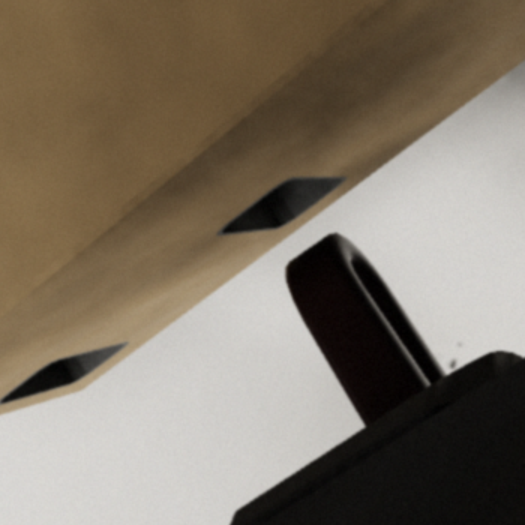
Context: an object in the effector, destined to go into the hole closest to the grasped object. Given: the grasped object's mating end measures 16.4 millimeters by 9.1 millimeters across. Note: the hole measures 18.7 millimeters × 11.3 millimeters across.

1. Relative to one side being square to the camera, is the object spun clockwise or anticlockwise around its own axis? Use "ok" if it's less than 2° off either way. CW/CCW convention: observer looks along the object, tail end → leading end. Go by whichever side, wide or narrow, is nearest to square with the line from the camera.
anticlockwise
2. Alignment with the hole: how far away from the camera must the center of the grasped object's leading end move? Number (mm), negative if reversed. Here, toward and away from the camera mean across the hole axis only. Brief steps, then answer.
Leading end at [311, 246], hole at [284, 205]
Gap along the axis ≈ 6.5 mm
Pushed straight in, it lands at [283, 201]
Its miss has a component of 3.5 px nearer to the camera
Scale that way ≈ 1.77 px/mm
Offset = 3.5 / 1.77 = 2.0 mm
Answer: 2.0
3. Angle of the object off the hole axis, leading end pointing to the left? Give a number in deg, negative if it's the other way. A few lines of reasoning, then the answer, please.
Leading end at [311, 246]
10 mm back along its center line: [354, 314]
If it were straight, that would be at [355, 314]
The difference has a component of 0.3 px to the left
At about 8.24 px/mm, that's 0.3 / 8.24 = 0.0 mm
Its tail end leans asin(0.0 / 10) = 0° that way
Answer: 0
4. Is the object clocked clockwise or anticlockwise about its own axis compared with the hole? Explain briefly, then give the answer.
Across its leading end, its midline runs from [286, 263] to [337, 228]
Matched to the hole, that would run from [288, 263] to [335, 228]
So it's rolled about 8° clockwise
Answer: clockwise
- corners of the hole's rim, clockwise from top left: [216, 234], [286, 179], [347, 178], [282, 227]
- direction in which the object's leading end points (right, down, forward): [-0.52, -0.84, 0.11]
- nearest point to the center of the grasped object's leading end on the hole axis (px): [312, 249]
